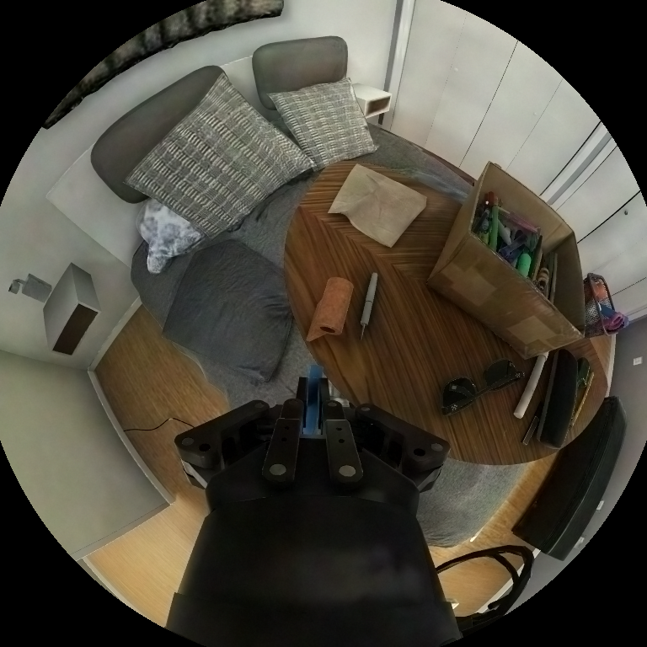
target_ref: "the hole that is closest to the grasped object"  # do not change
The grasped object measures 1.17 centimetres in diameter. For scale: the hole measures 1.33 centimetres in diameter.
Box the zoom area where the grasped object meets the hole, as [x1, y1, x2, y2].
[250, 320, 380, 450]
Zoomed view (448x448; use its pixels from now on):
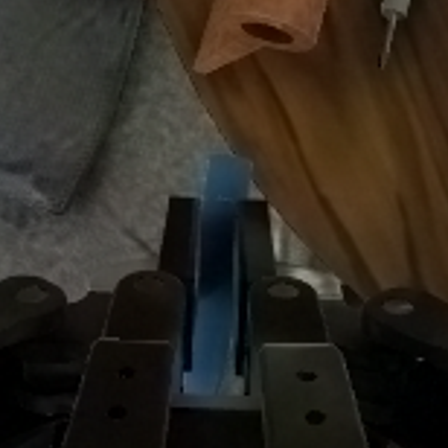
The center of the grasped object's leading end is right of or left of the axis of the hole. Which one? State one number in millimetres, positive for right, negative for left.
0
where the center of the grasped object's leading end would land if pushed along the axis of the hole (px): (266, 33)
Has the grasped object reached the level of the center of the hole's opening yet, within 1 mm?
no
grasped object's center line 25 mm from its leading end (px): (217, 266)
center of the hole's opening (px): (267, 33)
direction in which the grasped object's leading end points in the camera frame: [0.11, -0.92, 0.38]
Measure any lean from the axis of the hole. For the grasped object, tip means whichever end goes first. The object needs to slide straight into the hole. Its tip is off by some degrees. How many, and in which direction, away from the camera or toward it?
5 degrees, away from the camera.
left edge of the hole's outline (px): (240, 25)
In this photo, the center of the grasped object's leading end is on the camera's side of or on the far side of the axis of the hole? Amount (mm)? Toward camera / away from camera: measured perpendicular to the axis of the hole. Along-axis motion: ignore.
Can't tell exactly from this view: probably between 8 mm to the camera's side and 3 mm to the far side. I'd look again from closer, or from another side.
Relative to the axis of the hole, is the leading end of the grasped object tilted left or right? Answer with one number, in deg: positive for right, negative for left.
-9
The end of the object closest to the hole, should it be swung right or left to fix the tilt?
It should be swung right.
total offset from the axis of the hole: 0 mm
